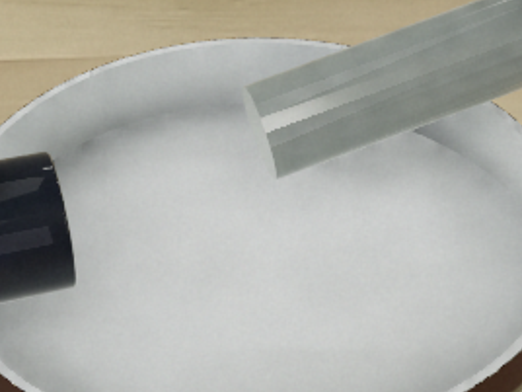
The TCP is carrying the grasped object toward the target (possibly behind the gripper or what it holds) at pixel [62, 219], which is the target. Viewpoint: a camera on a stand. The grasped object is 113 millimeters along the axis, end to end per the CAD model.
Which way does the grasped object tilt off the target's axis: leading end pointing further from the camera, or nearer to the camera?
Further

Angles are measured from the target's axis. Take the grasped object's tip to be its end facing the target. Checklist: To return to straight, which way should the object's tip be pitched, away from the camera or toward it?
The tip should be pitched 5° toward the camera.

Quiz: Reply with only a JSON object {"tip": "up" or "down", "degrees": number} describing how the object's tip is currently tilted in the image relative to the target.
{"tip": "down", "degrees": 9}

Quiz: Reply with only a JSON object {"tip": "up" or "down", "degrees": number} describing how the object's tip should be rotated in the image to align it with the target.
{"tip": "up", "degrees": 9}

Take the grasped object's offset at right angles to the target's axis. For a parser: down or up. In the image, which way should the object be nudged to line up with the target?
down

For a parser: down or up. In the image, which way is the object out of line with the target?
up
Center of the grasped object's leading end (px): [259, 133]
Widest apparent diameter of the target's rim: 116 px
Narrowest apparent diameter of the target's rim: 9 px
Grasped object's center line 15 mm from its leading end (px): [411, 77]
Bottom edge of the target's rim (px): [74, 276]
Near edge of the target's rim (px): [67, 219]
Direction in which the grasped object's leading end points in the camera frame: [-0.94, 0.35, 0.00]
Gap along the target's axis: 19.6 mm
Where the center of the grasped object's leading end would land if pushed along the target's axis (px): [51, 174]
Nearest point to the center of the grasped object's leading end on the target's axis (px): [270, 178]
